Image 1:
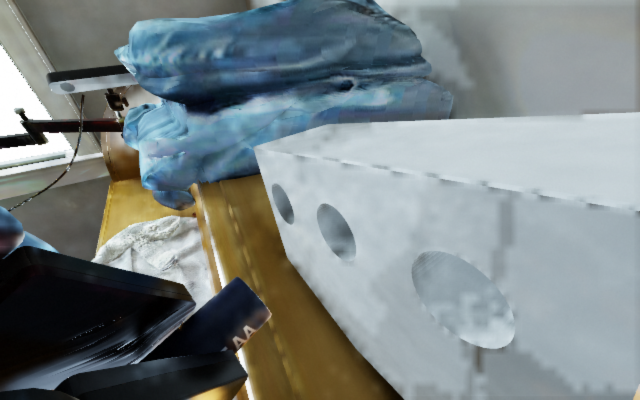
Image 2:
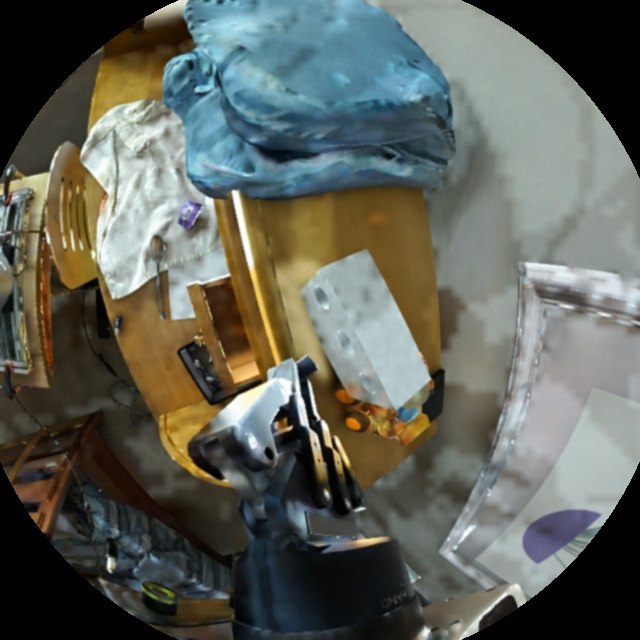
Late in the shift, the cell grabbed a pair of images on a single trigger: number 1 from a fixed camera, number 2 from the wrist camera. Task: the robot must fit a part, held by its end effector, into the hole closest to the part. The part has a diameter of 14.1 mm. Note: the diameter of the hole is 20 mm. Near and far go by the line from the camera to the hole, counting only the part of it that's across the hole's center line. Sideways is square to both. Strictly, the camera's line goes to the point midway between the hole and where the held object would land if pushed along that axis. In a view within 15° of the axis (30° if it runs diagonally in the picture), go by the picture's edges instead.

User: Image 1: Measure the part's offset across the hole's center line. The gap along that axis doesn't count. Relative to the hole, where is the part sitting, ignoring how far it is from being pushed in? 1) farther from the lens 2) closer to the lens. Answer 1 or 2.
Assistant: 1

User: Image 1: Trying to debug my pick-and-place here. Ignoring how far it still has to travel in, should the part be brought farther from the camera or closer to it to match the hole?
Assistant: Closer

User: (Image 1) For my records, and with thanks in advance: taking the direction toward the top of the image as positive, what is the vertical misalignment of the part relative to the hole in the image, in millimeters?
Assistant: -4.3 mm

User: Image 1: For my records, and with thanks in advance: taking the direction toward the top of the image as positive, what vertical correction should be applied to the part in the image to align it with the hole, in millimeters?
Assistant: +4.3 mm

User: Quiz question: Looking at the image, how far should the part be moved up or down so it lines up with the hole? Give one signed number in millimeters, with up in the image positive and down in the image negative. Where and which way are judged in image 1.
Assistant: +4.3 mm

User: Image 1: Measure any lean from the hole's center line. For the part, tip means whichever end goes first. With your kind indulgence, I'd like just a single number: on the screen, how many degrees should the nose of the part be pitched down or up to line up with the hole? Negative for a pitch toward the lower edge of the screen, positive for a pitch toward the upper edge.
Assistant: -15°

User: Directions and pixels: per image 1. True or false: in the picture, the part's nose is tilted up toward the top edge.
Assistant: True

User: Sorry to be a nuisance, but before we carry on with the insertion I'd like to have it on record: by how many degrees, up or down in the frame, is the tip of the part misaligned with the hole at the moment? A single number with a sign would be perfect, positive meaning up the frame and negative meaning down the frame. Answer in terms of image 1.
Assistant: +15°
